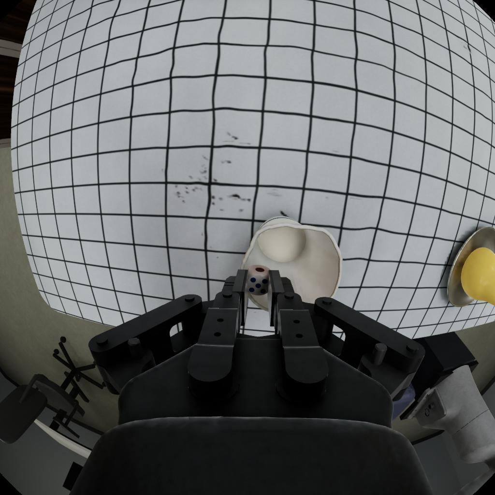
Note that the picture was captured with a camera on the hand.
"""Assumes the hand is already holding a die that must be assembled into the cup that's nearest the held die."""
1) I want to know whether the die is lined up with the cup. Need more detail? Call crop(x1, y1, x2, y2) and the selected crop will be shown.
crop(90, 140, 380, 430)
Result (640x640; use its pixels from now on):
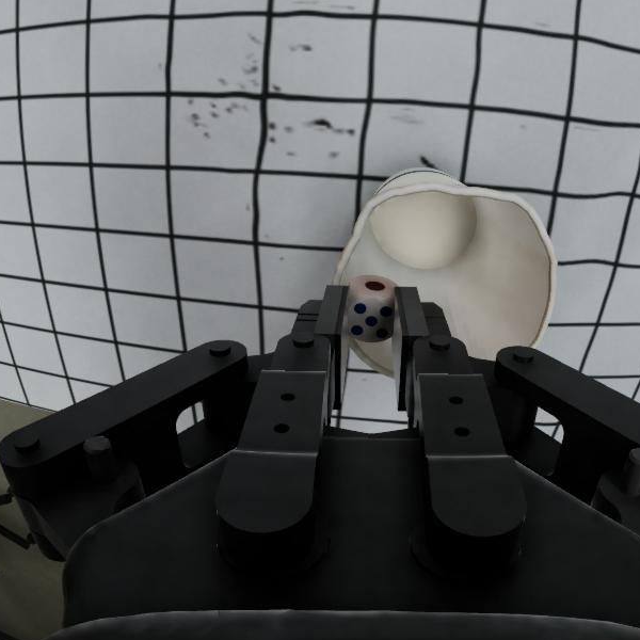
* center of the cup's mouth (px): [451, 291]
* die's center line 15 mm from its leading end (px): [371, 319]
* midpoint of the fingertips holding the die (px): [371, 324]
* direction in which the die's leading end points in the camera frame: [0.05, -0.37, 0.93]
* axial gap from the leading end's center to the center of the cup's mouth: 1 mm
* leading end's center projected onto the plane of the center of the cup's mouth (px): [371, 294]
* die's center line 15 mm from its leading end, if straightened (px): [371, 320]
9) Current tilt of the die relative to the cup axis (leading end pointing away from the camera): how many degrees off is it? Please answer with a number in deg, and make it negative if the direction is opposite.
1
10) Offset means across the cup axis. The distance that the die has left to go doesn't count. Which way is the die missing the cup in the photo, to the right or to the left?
It's missing it to the left.
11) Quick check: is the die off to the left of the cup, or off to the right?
It's off to the left.
